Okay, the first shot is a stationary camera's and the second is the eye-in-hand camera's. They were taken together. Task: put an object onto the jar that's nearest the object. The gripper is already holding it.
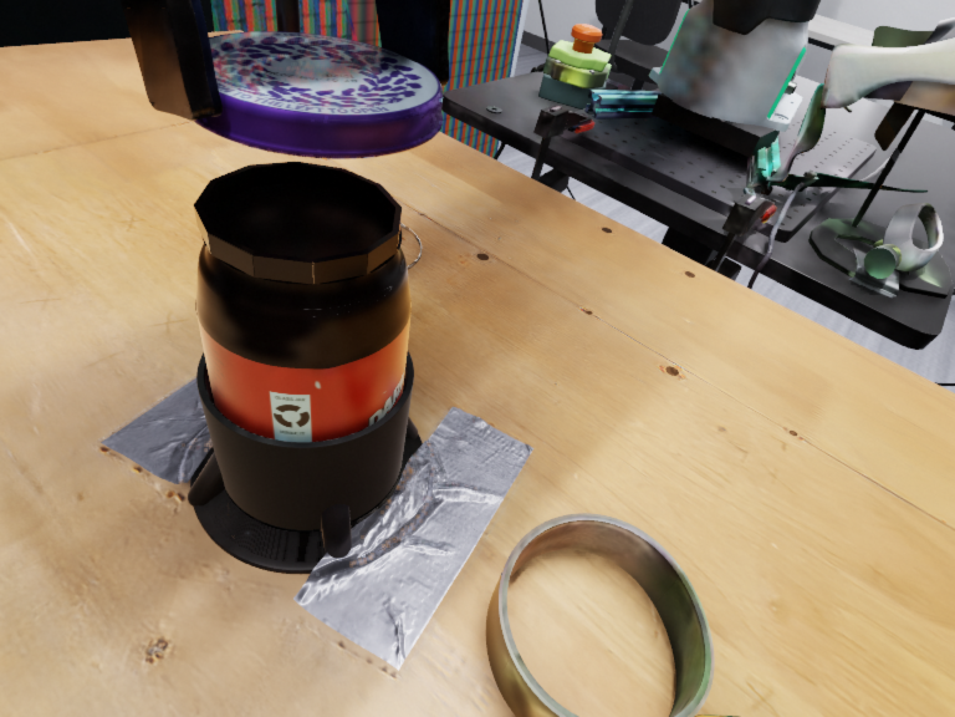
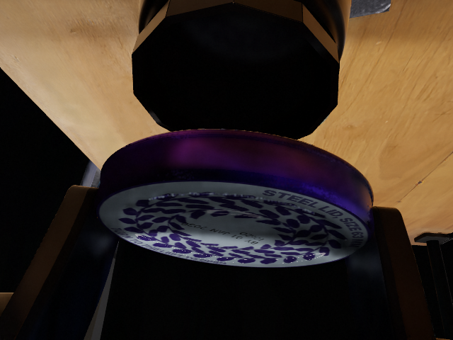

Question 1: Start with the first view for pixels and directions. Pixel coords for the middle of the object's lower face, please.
[318, 105]
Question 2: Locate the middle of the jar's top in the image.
[304, 206]
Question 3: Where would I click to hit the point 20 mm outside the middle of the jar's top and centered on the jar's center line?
[301, 141]
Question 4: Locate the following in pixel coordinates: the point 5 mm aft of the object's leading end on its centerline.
[317, 85]
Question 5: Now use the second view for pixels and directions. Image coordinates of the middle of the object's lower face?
[233, 204]
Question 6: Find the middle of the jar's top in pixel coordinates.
[233, 99]
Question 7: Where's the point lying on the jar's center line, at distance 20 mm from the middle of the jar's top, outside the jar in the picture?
[227, 157]
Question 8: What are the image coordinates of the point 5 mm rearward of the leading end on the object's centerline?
[231, 222]
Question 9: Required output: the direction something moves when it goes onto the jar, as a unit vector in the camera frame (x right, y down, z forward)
[0.09, -0.88, 0.46]
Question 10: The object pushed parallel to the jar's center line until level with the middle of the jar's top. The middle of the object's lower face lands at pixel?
[241, 110]
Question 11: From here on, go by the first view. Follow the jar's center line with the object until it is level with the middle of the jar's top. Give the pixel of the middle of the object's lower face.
[319, 210]
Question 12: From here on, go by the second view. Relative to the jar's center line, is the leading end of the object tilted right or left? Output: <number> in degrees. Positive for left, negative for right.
-0.4
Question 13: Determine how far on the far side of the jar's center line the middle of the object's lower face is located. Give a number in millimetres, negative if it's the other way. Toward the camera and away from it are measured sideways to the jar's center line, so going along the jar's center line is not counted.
+4
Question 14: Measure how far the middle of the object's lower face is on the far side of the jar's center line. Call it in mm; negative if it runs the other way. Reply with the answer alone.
+4
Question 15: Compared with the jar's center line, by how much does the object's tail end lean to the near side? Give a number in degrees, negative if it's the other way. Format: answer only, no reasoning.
+1.2
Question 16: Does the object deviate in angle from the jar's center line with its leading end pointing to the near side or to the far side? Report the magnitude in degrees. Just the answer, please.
far side, 1.2°
